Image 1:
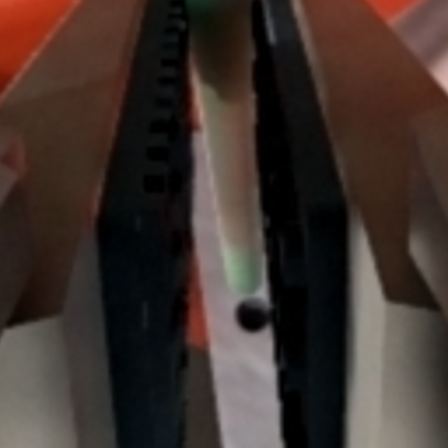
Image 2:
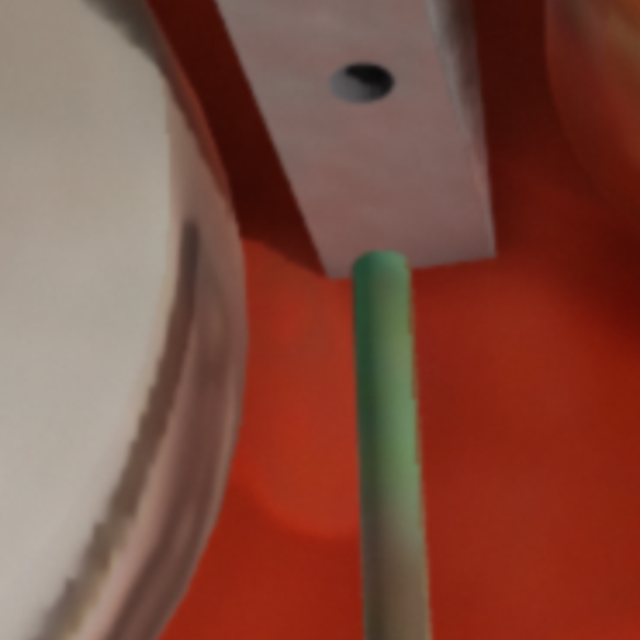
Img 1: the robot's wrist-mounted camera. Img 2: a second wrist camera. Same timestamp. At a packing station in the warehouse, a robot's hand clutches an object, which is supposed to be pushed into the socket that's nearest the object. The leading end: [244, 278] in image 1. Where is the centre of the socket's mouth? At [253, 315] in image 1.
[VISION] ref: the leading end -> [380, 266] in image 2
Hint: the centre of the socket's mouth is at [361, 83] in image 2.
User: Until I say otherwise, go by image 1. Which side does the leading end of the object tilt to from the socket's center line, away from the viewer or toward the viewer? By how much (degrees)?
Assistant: away, 4 degrees

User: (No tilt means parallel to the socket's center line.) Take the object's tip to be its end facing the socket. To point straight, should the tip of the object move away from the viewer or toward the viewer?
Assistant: toward
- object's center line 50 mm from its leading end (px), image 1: [237, 203]
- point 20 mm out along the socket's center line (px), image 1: [250, 288]
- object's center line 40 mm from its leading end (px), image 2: [395, 581]
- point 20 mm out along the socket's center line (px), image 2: [369, 225]
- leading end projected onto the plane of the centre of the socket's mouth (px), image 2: [370, 84]
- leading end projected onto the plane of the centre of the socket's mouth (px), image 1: [248, 313]
